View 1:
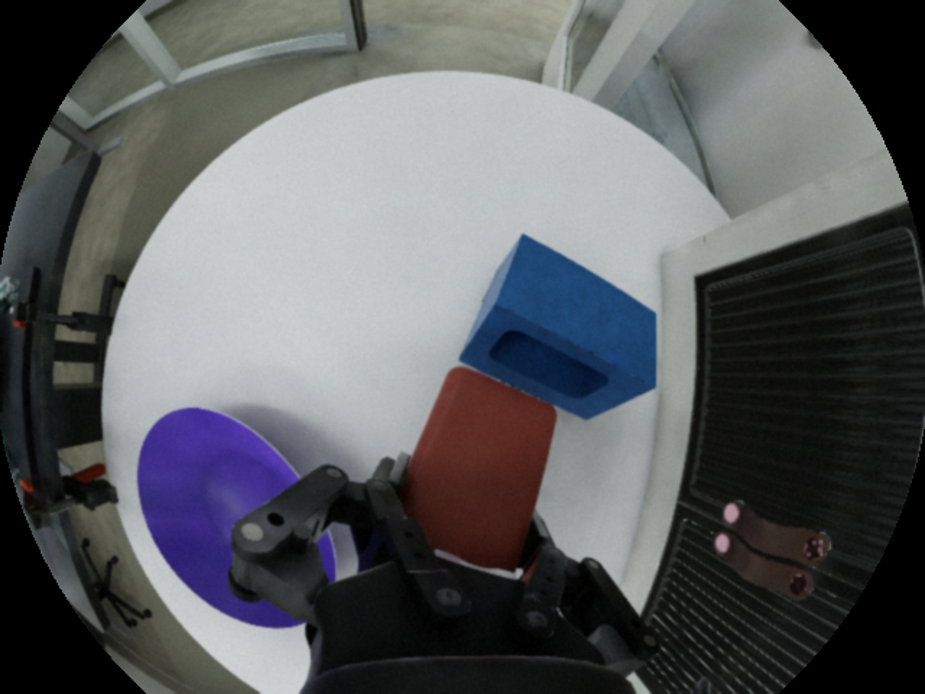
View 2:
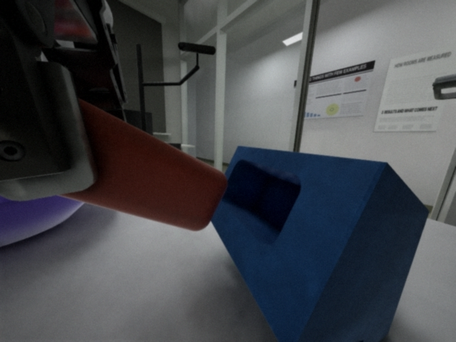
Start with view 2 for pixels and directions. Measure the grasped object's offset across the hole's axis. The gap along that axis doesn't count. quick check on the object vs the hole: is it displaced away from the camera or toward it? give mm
away from the camera, 21.1 mm
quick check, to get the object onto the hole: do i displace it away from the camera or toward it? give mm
toward the camera, 21.1 mm
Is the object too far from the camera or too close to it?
Too far from the camera, by 21.1 mm.
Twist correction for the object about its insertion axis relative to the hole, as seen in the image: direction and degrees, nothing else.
clockwise 2°
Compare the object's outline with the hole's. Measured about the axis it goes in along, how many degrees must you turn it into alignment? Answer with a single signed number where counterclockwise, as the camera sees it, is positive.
-2 degrees
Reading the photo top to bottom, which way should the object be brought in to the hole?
Toward the top
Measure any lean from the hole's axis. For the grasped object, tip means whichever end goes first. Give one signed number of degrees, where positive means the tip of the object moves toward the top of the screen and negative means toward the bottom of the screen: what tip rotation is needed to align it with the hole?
2
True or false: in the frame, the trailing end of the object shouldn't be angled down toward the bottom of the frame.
False
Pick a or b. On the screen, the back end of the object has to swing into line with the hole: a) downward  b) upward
a
